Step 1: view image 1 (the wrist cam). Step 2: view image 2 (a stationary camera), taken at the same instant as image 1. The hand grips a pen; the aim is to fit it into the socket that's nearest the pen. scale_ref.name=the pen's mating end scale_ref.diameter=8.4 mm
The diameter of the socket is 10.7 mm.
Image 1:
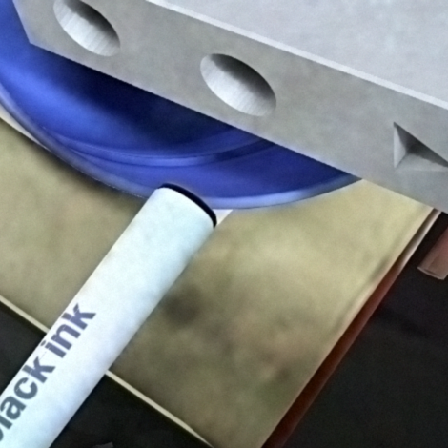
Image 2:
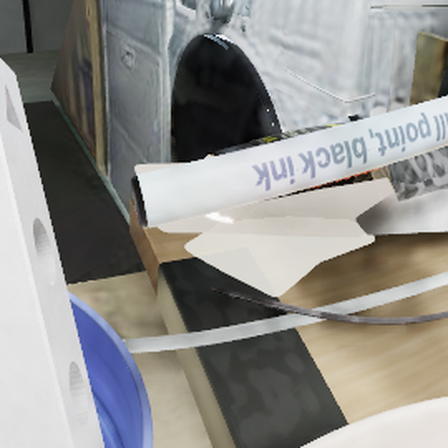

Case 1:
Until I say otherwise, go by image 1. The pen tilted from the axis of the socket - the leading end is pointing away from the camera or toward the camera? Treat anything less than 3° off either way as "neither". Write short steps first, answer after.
If it were straight, the pen would be seen about 68° from end-on
It's seen about 75° from end-on
Its rear end leans 75 - 68 = 7° away from the camera, so its leading end points toward the camera
Answer: Toward
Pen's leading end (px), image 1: [190, 201]
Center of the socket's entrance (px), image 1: [237, 85]
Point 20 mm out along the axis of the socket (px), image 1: [140, 213]
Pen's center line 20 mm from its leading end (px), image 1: [89, 335]
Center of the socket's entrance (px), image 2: [44, 251]
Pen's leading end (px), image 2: [135, 202]
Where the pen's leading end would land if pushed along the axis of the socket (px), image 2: [41, 228]
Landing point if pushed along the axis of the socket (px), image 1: [265, 103]
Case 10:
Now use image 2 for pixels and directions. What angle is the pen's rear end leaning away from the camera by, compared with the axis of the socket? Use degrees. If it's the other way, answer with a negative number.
6
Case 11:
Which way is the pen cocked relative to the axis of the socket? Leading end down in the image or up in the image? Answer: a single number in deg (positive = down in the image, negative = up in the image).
-3
